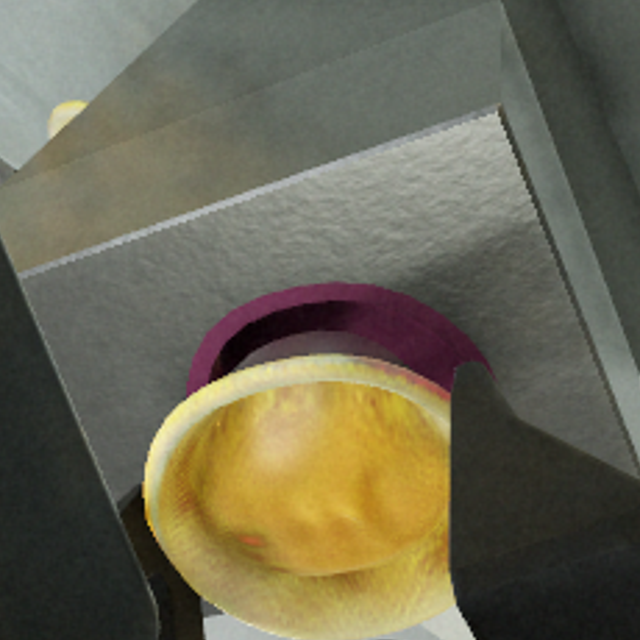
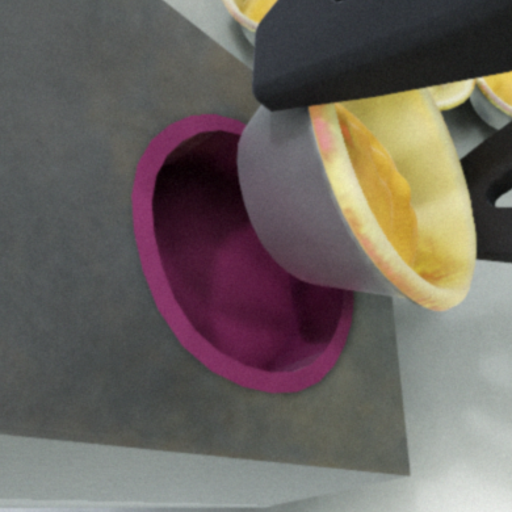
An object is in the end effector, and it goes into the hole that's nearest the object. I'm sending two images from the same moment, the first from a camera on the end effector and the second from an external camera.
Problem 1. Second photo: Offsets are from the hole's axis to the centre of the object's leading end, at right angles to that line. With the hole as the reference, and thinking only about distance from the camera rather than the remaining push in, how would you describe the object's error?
Further from the camera than the target
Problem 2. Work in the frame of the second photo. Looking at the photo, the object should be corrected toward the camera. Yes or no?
Yes
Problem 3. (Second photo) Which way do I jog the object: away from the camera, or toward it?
toward
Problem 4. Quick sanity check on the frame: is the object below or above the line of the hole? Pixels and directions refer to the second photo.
Above
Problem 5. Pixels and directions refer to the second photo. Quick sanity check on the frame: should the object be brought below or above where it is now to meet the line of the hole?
Below
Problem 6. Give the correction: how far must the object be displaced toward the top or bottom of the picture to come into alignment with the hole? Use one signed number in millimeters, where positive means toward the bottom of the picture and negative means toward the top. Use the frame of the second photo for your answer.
+4.6 mm
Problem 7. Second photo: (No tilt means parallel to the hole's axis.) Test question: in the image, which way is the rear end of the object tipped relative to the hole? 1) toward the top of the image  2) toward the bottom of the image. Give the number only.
2
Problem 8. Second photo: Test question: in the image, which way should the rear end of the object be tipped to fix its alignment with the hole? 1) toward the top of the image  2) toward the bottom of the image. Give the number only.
1
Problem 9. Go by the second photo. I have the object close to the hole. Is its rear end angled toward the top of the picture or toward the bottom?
Bottom
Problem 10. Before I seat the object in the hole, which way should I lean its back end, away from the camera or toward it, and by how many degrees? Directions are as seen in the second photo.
Toward the camera, by 4 degrees.
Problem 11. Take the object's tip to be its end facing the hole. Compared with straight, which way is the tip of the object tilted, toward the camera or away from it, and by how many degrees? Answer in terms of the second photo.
Toward the camera, 4°
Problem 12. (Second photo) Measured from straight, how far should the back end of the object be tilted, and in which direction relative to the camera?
4°, toward the camera
